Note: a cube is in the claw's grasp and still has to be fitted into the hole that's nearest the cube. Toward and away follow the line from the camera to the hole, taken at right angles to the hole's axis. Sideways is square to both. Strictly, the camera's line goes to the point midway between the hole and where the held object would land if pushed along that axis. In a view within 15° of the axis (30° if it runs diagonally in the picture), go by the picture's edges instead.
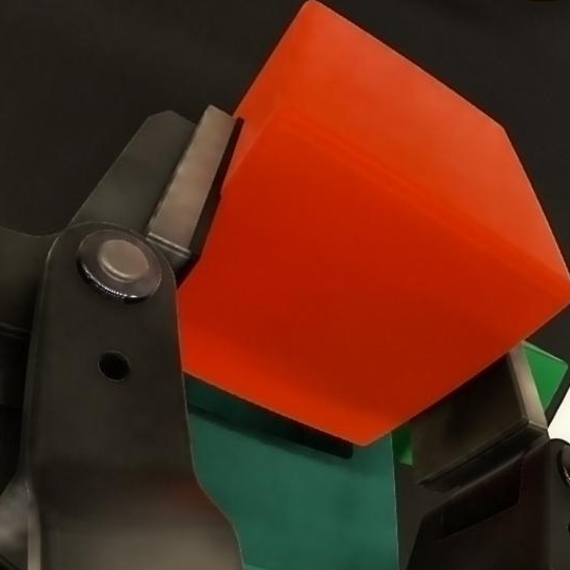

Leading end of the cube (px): (270, 303)
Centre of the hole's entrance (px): (260, 333)
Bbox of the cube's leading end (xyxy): [118, 176, 367, 451]
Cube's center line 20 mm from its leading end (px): (327, 243)
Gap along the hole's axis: 1.36 cm
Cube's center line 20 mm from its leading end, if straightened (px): (325, 237)
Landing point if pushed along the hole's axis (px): (238, 340)
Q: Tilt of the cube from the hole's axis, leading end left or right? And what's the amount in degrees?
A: 3 deg left
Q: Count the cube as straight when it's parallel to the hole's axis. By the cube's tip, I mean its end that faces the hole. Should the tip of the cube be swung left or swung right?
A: It should be swung right.
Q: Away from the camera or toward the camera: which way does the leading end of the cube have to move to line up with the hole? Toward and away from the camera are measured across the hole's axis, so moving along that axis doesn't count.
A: Away
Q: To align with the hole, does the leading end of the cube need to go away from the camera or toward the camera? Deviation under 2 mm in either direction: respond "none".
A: Away
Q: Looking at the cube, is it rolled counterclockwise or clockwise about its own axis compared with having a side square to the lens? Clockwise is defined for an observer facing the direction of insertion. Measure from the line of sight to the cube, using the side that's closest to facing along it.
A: Counterclockwise
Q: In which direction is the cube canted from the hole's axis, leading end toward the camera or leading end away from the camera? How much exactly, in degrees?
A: 3 deg away
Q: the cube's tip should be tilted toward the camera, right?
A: yes
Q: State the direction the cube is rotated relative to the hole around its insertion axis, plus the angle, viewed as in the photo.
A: clockwise, 2°
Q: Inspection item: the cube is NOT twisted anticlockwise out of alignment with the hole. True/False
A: True
